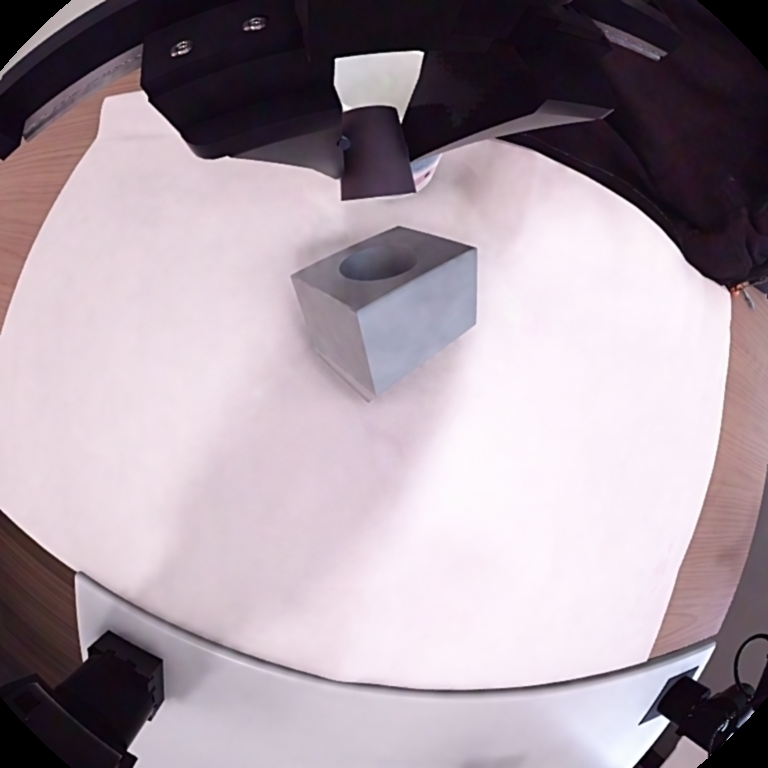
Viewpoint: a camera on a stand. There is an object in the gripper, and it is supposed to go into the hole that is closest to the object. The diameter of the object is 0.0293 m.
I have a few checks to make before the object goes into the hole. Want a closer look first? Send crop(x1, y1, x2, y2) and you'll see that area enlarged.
crop(280, 100, 510, 330)
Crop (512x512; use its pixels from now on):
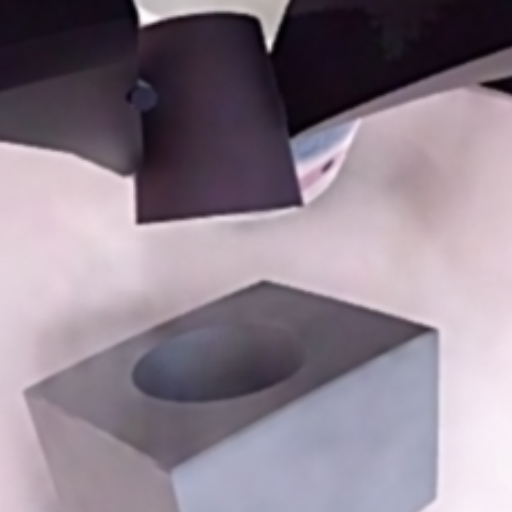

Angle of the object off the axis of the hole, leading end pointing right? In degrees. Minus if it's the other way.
-3

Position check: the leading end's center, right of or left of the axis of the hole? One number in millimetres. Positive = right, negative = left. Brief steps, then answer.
Leading end at (219,213), hole at (219,359)
Gap along the axis ≈ 28.0 mm
Pushed straight in, it lands at (241,352)
Its miss has a component of 23.1 px right
Scale that way ≈ 5.3 px/mm
Offset = 23.1 / 5.3 = 4.4 mm
Final answer: +4.4

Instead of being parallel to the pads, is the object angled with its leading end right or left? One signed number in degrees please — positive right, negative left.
-5

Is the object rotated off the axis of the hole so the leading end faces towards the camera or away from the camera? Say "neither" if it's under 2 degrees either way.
towards
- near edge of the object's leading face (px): (222,215)
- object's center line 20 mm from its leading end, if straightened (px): (201,104)
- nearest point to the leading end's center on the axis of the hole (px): (194,219)
